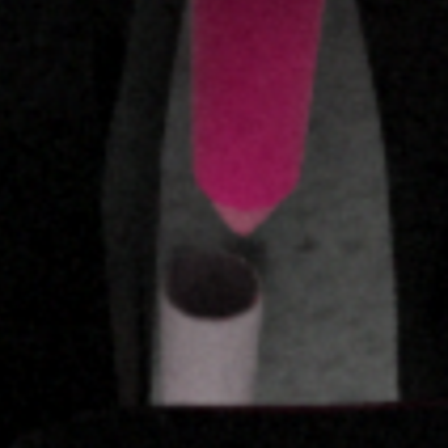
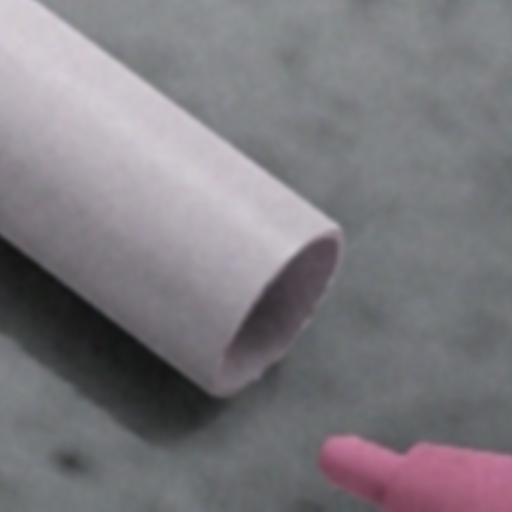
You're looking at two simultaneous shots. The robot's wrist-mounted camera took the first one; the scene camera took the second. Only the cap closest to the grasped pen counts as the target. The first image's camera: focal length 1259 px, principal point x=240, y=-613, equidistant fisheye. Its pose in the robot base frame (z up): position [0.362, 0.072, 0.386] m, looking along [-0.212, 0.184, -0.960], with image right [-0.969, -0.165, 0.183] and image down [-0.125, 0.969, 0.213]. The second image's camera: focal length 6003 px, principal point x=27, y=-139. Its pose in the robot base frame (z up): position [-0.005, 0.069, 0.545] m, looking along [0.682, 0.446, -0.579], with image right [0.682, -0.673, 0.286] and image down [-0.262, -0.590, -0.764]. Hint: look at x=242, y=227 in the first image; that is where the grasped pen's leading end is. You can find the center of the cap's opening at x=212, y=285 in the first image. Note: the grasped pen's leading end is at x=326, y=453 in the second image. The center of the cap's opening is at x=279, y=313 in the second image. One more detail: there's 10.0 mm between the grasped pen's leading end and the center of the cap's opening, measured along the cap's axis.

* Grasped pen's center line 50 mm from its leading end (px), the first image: x=253, y=70
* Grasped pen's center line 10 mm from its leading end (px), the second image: x=440, y=502
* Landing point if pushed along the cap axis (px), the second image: x=225, y=376
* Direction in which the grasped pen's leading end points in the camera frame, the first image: [-0.03, 0.89, 0.45]

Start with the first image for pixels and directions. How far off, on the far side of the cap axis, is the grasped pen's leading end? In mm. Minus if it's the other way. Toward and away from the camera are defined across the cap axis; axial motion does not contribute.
4.9

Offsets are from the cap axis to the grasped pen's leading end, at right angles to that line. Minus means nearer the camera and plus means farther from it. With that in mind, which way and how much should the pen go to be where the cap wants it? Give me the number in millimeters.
-4.9 mm

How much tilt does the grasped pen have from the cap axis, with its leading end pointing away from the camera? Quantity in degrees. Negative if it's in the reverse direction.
15

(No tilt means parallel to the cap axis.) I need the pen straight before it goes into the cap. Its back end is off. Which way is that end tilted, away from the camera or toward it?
Toward the camera.

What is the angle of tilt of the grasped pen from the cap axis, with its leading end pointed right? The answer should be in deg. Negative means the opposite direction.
0
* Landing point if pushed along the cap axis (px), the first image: x=240, y=264
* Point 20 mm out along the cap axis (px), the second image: x=483, y=466

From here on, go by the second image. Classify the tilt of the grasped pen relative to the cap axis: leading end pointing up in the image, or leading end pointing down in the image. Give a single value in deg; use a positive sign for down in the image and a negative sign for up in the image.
13

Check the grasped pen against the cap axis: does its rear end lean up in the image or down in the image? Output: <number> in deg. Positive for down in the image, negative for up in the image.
-13
